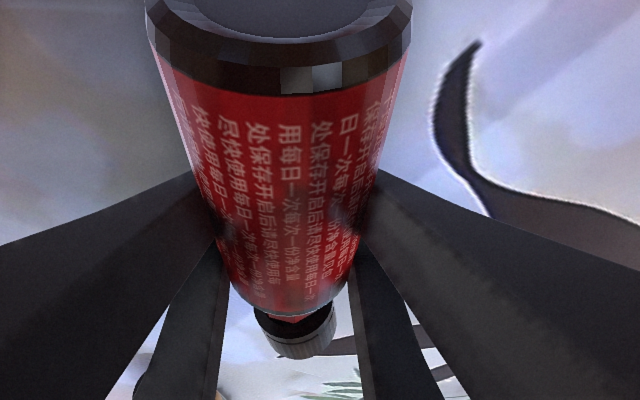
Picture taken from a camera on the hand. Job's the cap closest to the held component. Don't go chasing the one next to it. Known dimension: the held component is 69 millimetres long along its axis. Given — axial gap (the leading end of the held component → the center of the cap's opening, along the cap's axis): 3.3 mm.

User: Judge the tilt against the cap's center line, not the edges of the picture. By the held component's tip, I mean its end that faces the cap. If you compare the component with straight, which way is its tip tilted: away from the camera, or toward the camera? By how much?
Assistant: Away from the camera, 8 degrees
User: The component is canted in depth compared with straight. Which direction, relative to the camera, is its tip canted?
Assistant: Away from the camera
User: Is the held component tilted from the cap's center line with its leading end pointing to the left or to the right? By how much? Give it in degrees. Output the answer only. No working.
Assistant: left, 7°
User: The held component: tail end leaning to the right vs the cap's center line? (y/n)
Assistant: yes
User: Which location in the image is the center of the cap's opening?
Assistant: (292, 296)
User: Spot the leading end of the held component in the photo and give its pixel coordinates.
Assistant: (290, 291)
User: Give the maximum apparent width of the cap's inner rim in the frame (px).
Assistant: 62 px
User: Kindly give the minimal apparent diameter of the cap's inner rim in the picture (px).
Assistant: 55 px
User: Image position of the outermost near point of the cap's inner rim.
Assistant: (301, 324)
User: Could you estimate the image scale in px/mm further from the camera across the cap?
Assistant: 3.6
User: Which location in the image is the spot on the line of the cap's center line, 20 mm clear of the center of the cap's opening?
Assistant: (276, 250)
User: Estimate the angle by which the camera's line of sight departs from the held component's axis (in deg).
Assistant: 23°
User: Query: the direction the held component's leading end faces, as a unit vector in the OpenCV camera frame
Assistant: [-0.05, 0.60, 0.80]
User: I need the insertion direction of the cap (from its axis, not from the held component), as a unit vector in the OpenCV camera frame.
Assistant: [0.11, 0.67, 0.74]
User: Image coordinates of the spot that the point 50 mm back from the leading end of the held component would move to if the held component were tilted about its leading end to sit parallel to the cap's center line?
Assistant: (231, 115)
